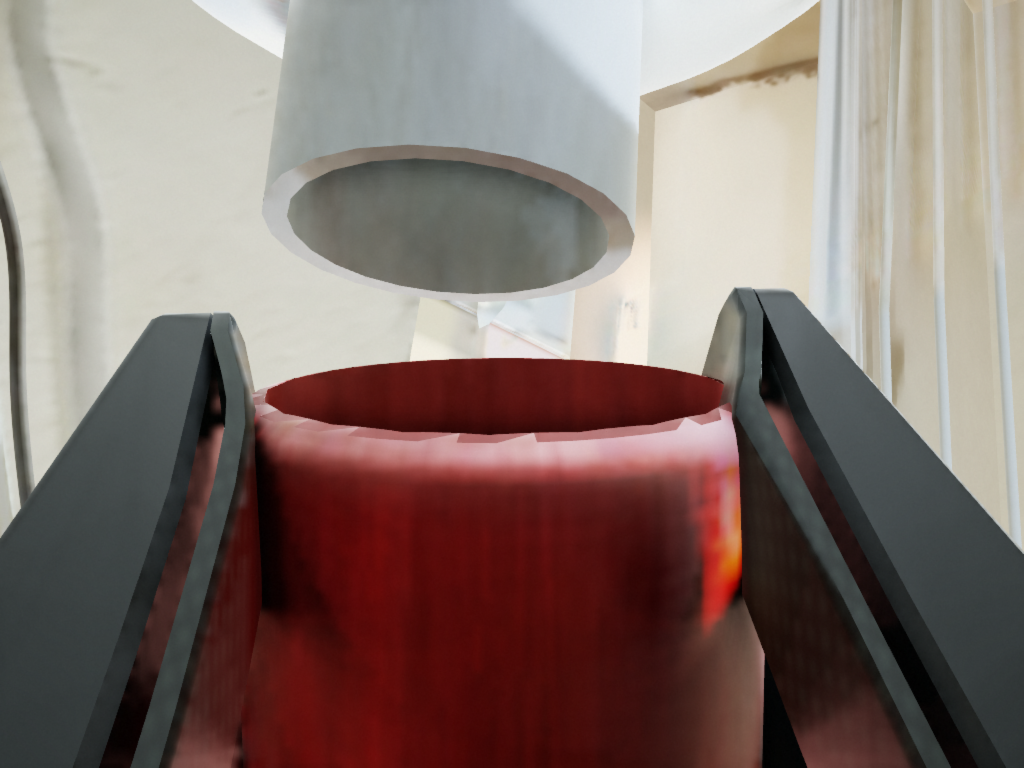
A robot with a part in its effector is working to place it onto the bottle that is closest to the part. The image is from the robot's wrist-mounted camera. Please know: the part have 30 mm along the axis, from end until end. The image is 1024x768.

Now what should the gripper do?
Tilt the part's back end 5.2° left and 26.1° to the near side, pivoting on its leading end. Move the part 4 mm left and 6 mm to the far side. Then slide it straight on.
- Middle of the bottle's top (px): (448, 235)
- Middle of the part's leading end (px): (499, 387)
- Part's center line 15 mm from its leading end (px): (501, 655)
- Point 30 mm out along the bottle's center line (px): (404, 750)
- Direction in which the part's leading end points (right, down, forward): [-0.01, -0.99, -0.16]
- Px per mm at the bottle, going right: 16.5
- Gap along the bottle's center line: 11 mm
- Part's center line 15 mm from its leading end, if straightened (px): (478, 676)
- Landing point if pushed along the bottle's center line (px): (512, 194)
